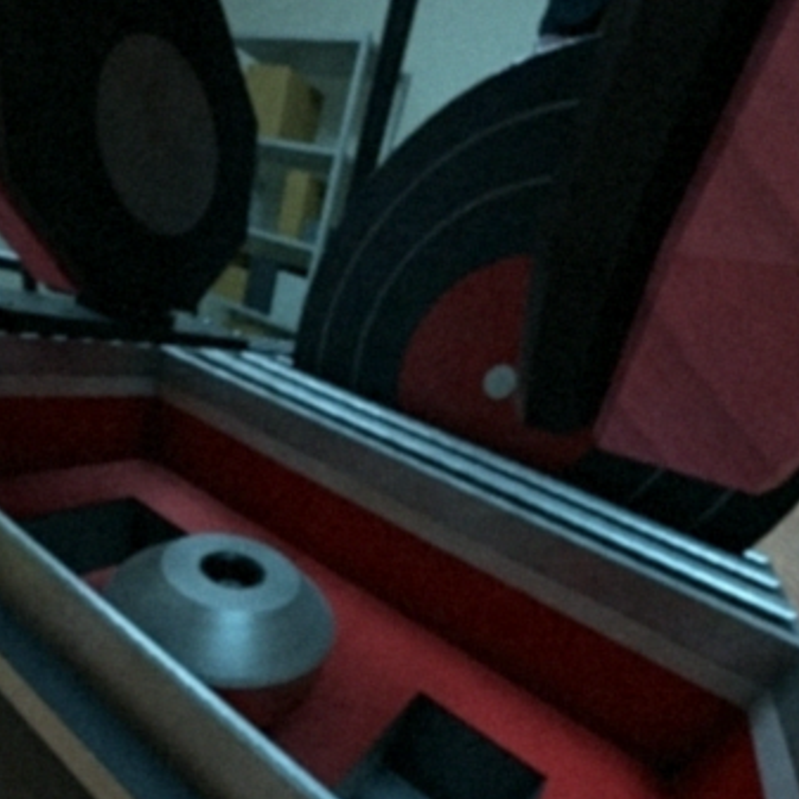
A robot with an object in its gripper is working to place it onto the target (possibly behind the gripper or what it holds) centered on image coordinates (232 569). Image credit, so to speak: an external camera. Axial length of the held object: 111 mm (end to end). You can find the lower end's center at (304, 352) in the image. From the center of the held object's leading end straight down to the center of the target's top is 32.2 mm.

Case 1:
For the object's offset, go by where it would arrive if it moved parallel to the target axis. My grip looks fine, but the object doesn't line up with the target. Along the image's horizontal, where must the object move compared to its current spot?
To the left of it.

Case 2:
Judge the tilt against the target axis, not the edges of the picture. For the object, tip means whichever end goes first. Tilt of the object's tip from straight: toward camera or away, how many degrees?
Toward, 2°

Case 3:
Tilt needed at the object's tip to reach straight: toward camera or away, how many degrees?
Away, 2°

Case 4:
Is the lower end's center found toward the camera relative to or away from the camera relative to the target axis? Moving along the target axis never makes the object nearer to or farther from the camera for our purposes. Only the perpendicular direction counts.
away

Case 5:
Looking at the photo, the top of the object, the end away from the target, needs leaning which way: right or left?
right

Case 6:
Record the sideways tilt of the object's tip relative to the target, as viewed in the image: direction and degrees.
Right, 4°

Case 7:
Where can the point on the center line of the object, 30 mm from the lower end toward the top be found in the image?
(353, 61)

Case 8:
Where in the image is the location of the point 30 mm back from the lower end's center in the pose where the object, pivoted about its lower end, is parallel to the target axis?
(372, 63)
